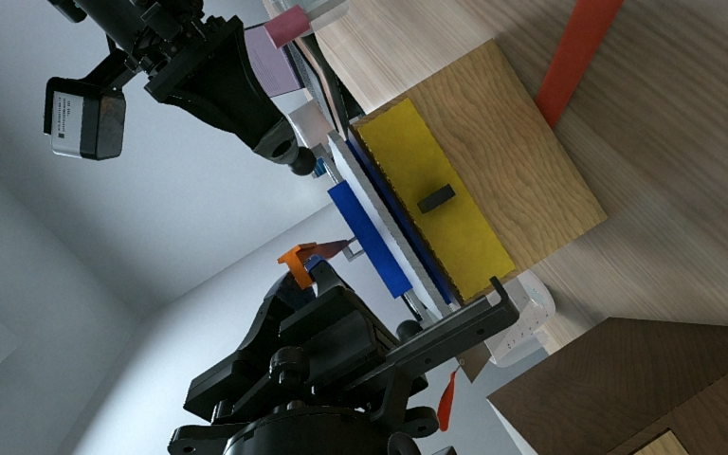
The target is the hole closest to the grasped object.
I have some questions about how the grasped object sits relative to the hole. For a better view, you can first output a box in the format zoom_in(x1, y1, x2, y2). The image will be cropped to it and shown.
zoom_in(300, 190, 400, 290)
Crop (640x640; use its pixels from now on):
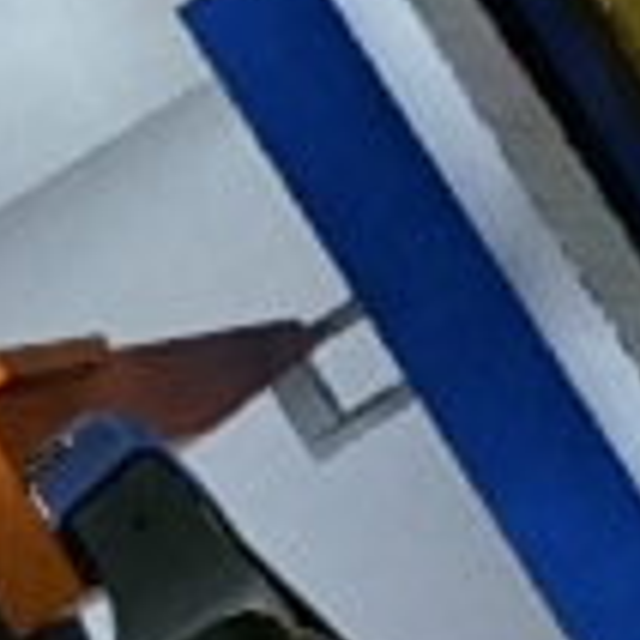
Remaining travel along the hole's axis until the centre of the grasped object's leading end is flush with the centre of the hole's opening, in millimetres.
Hard to tell when looking along the axis: probably 0 to 14 mm. A look from the side would settle it.
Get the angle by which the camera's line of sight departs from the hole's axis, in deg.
1°
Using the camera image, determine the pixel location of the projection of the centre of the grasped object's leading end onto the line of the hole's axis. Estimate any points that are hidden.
(361, 363)
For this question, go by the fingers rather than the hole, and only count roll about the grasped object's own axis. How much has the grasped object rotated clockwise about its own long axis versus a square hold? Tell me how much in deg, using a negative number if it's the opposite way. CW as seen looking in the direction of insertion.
1
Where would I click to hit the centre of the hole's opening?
(361, 363)
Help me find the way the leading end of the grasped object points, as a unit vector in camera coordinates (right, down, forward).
[0.24, -0.02, 0.97]
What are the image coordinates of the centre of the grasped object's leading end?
(285, 348)
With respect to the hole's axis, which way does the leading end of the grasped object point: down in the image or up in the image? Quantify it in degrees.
Up, 3°
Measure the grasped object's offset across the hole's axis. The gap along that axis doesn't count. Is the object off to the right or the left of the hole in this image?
The left
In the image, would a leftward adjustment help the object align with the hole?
No
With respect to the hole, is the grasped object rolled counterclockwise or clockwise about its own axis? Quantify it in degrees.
Counterclockwise, 1°
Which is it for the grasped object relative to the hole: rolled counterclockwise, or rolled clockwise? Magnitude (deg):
Counterclockwise, 1°
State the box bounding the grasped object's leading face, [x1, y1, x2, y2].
[250, 315, 321, 382]
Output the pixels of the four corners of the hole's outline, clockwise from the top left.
(304, 354), (378, 308), (417, 372), (343, 418)
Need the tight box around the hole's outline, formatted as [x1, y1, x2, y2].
[304, 308, 417, 418]
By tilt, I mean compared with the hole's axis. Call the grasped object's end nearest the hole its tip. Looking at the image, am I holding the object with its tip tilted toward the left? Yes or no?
No
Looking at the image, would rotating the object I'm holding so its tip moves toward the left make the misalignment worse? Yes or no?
No
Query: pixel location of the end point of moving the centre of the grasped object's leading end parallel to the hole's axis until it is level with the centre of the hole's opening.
(286, 348)
